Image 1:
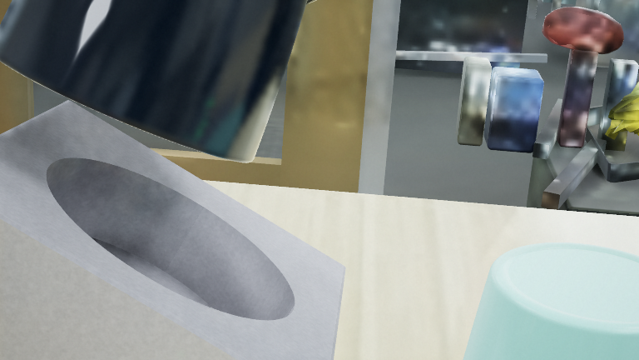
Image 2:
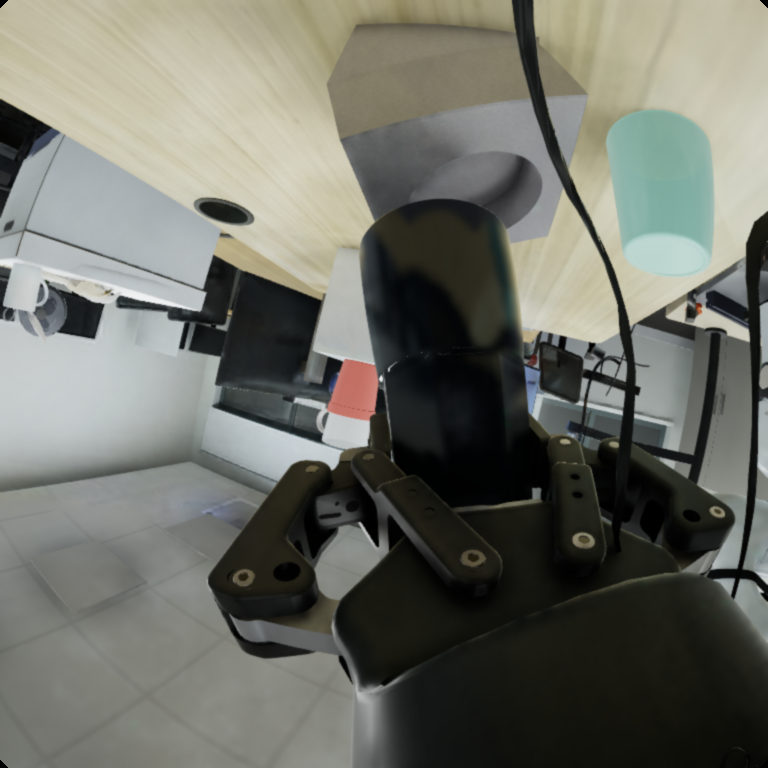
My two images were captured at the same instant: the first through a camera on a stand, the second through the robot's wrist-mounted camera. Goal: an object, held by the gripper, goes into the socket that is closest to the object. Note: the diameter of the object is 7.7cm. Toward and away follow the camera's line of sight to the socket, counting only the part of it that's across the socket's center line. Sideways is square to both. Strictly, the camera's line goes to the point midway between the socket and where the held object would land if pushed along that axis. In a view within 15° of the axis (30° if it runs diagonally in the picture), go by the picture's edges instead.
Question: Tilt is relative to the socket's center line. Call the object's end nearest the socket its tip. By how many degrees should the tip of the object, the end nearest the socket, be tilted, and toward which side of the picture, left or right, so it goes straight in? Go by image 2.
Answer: 6° to the left
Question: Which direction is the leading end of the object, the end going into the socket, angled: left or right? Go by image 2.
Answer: right
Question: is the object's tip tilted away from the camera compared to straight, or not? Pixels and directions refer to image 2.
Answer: yes
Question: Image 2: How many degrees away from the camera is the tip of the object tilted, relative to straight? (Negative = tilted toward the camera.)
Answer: 8°
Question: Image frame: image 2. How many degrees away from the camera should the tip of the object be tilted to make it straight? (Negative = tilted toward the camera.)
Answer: -8°
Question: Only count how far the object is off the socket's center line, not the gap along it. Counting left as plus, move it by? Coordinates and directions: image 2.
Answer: -29.7 mm
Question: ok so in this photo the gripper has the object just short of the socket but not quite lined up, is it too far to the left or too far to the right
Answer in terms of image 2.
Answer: too far to the left
